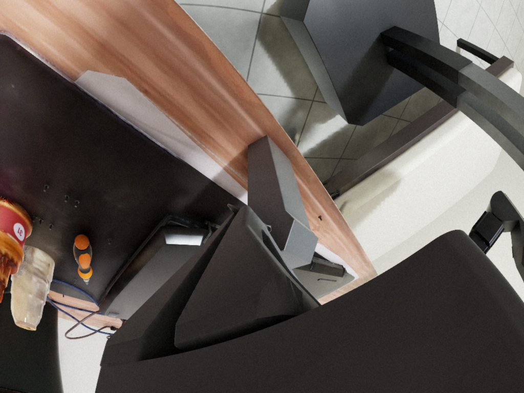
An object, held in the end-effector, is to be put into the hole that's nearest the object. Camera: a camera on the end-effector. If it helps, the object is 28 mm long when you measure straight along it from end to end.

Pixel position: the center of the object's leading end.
x=263, y=228
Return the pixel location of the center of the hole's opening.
x=267, y=229
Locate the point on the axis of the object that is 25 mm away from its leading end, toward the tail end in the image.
x=232, y=207
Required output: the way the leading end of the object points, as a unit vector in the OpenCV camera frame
[0.54, 0.45, 0.71]
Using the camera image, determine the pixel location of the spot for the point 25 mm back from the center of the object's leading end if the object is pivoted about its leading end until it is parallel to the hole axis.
x=231, y=209
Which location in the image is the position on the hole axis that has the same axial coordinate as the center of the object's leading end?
x=261, y=225
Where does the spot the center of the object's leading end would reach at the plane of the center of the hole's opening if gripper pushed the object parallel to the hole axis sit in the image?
x=270, y=231
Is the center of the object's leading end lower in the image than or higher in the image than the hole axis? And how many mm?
lower, 0.2 mm
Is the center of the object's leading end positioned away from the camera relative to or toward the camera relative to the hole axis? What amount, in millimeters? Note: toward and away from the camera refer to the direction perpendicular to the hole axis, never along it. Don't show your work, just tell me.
toward, 2.5 mm
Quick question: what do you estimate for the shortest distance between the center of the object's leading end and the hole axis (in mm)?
2.5 mm
